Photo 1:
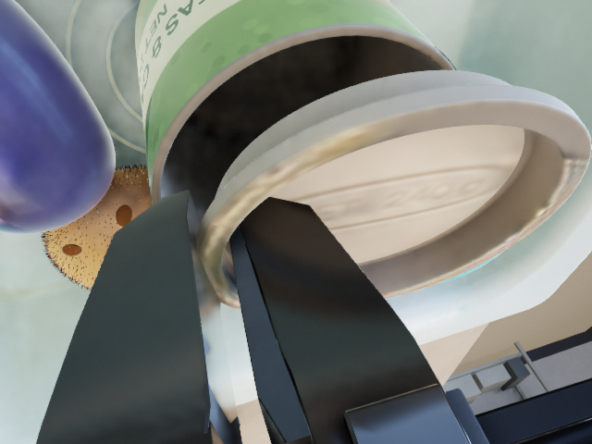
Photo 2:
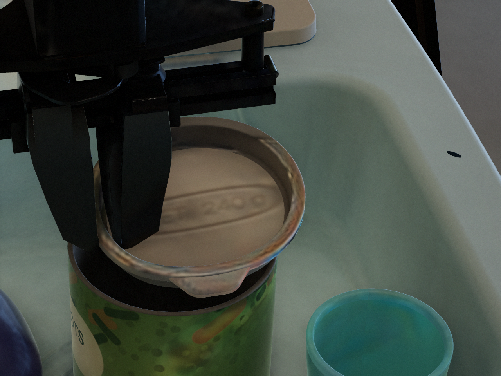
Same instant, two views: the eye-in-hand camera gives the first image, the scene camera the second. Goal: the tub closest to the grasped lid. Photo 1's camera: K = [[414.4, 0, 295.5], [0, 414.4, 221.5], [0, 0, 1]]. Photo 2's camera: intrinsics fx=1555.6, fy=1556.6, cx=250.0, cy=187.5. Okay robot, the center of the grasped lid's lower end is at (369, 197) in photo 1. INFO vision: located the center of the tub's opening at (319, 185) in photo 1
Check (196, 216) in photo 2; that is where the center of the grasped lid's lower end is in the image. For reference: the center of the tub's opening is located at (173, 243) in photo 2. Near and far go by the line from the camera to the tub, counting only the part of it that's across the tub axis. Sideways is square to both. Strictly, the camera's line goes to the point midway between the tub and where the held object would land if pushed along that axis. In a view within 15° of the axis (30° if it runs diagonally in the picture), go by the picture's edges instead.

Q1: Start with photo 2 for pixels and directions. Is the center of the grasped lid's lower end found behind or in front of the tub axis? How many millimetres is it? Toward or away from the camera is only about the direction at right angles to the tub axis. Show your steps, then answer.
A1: Photo 2: leading end at (196, 216), tub at (173, 243)
Photo 1: leading end at (369, 197), tub at (319, 185)
Let g be the gap along the axis, d the offset away from photo 2's camera, and s the offset to the right in photo 2
s ≈ 6.5 mm
In photo 2 it looks 8.0 mm out along the axis: 0.76 g + 0.65 d - 0.01 s = 8.0
In photo 1 it looks 6.0 mm out along the axis: 0.75 g - 0.56 d + 0.35 s = 6.0
Solving: g = 7.6 mm, d = 3.5 mm
Answer: 3.5 mm behind
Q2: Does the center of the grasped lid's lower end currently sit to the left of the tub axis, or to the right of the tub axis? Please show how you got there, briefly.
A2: Leading end at (196, 216), tub at (173, 243)
Gap along the axis ≈ 7.7 mm
Pushed straight in, it lands at (195, 236)
Its miss has a component of 21.8 px to the right
Scale that way ≈ 3.37 px/mm
Offset = 21.8 / 3.37 = 6.5 mm
Answer: Right
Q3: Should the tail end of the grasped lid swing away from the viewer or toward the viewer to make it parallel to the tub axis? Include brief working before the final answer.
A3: Leading end at (196, 216)
10 mm back along its center line: (195, 194)
If it were straight, that would be at (196, 190)
The difference has a component of 3.7 px toward the viewer
At about 2.15 px/mm, that's 3.7 / 2.15 = 1.7 mm
Its tail end leans asin(1.7 / 10) = 10° that way, so its leading end points away from the viewer
Answer: Away
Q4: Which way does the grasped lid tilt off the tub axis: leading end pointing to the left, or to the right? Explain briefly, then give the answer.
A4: Leading end at (196, 216)
10 mm back along its center line: (195, 194)
If it were straight, that would be at (196, 190)
The difference has a component of 1.6 px to the left
At about 3.44 px/mm, that's 1.6 / 3.44 = 0.5 mm
Its tail end leans asin(0.5 / 10) = 3° that way, so its leading end points to the right
Answer: Right
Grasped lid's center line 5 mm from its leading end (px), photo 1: (378, 220)
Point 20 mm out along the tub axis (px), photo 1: (359, 267)
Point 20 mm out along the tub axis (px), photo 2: (174, 190)
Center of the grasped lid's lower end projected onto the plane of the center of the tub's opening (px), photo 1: (353, 170)
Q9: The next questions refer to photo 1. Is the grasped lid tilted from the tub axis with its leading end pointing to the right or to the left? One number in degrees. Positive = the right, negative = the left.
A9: 8
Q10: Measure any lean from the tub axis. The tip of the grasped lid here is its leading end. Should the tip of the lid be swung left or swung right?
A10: It should be swung left.
